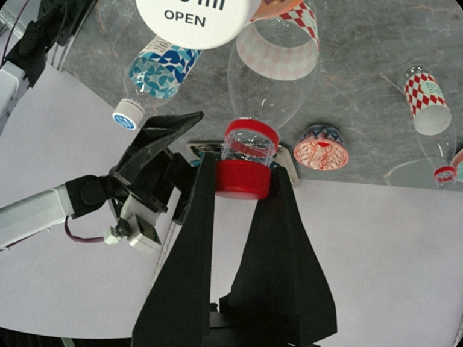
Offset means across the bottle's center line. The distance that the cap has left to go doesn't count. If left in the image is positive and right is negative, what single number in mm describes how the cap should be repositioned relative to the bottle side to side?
-1.0 mm

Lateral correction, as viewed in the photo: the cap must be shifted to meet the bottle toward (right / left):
Right

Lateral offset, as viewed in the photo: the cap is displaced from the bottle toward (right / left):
Left

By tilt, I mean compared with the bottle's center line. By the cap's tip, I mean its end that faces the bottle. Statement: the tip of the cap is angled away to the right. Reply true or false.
false

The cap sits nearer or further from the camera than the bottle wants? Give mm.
Nearer, 1.9 mm.

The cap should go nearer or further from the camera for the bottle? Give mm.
Further, 1.9 mm.

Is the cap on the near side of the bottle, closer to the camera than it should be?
Yes

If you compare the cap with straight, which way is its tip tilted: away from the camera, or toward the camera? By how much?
Toward the camera, 4 degrees
